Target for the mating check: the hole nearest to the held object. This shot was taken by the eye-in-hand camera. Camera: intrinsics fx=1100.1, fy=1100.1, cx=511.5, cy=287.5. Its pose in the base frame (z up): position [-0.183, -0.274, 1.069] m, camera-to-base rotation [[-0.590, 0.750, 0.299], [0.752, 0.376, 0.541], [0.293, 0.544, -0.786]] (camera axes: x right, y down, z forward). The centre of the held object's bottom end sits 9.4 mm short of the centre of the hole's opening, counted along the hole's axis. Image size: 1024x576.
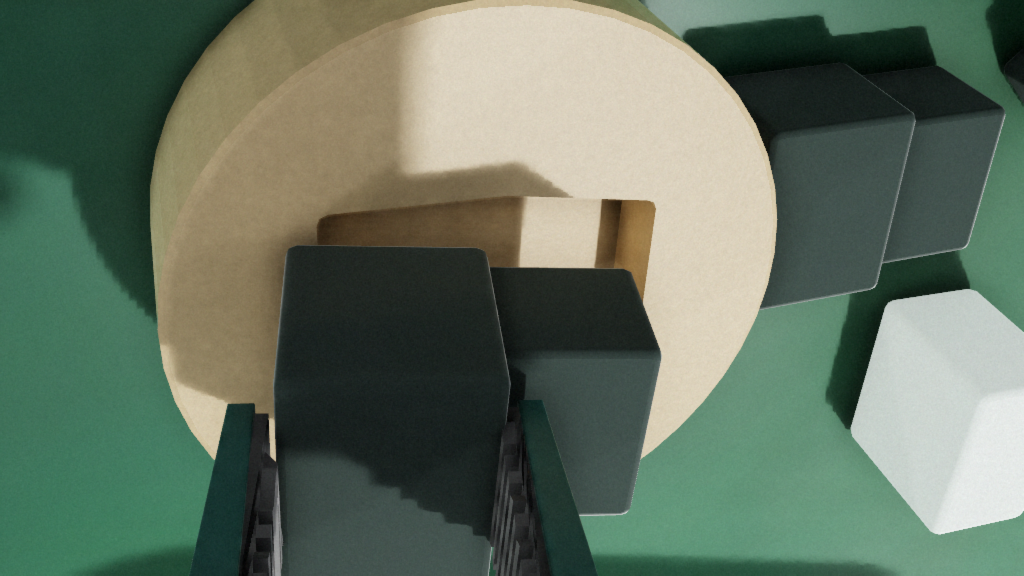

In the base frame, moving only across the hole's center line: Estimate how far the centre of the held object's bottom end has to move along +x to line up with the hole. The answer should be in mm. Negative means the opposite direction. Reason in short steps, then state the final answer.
Move right ≈ 9.0 mm, along [-0.84, 0.55, 0.00]
Move farther from the camera ≈ 2.1 mm, along [0.55, 0.84, 0.00]
x: 9.0 × -0.84 + 2.1 × 0.55 = -6.4 mm
Answer: -6.4
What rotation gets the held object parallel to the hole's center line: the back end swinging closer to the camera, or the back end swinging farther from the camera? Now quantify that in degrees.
farther, 4°
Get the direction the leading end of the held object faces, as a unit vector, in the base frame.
[-0.11, 0.14, -0.98]
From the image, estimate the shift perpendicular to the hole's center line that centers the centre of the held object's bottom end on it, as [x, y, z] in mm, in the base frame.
[-6.4, 6.7, 0.0]
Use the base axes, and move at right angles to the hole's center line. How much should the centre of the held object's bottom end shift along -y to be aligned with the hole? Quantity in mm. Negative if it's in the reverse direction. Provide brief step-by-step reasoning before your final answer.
Move right ≈ 9.0 mm, along [-0.84, 0.55, 0.00]
Move farther from the camera ≈ 2.1 mm, along [0.55, 0.84, 0.00]
y: 9.0 × 0.55 + 2.1 × 0.84 = 6.7 mm
Answer: -6.7
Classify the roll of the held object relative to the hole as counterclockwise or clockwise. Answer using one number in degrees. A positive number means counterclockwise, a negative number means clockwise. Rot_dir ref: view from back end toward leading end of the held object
-2
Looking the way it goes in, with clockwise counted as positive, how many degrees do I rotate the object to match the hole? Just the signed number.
-2
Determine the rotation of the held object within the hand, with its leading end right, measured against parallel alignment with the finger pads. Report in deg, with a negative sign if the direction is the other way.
+1
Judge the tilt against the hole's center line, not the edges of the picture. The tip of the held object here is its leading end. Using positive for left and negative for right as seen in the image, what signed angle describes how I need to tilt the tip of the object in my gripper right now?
10°
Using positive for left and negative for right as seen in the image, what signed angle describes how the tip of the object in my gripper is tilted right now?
-10°
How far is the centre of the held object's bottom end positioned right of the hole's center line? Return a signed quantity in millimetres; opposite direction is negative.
-9.0
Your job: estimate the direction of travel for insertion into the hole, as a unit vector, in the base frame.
[0.00, 0.00, -1.00]
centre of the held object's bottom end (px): (457, 348)
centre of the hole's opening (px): (490, 308)
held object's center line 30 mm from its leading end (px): (470, 458)
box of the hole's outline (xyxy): [317, 196, 654, 428]
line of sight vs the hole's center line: 39°
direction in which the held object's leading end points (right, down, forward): [-0.12, -0.56, 0.82]
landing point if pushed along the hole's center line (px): (444, 319)
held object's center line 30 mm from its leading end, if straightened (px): (502, 454)
